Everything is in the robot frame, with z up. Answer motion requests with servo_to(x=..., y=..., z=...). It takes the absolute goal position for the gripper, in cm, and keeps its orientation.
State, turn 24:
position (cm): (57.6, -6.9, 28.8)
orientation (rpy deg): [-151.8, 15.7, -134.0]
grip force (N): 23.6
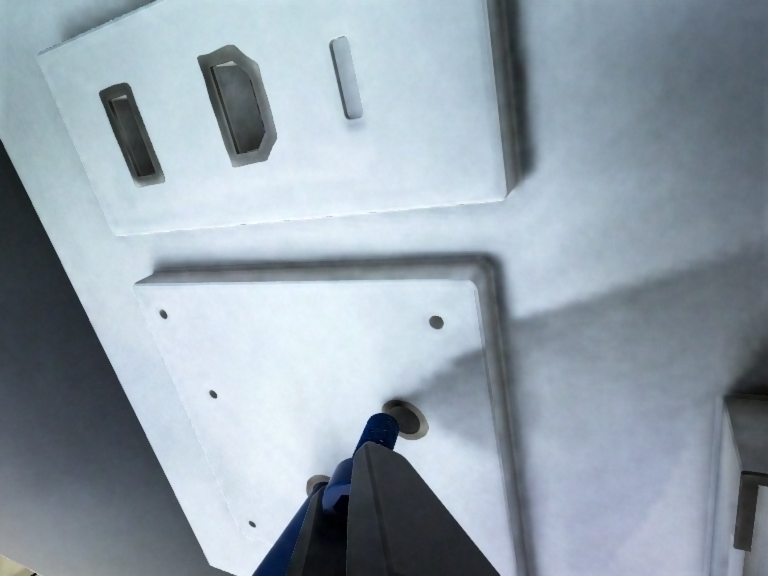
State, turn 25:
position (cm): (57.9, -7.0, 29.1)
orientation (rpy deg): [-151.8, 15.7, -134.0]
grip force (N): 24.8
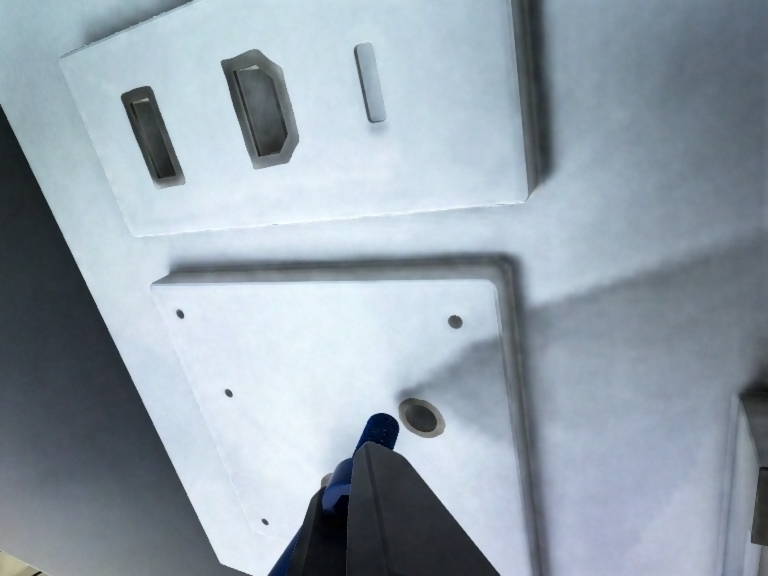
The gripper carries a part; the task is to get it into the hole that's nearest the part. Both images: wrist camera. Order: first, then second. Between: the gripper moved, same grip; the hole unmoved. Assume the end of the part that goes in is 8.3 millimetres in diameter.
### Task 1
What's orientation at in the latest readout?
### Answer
[-151.8, 15.7, -134.0]

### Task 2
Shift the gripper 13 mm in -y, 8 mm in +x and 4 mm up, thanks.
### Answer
servo_to(x=58.7, y=-8.3, z=29.5)

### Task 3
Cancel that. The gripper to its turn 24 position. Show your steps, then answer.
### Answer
Now at (57.9, -7.0, 29.1)
Move by (-0.3, 0.1, -0.3)
x: 57.9 - 0.3 = 57.6
y: -7.0 + 0.1 = -6.9
z: 29.1 - 0.3 = 28.8
So: servo_to(x=57.6, y=-6.9, z=28.8)
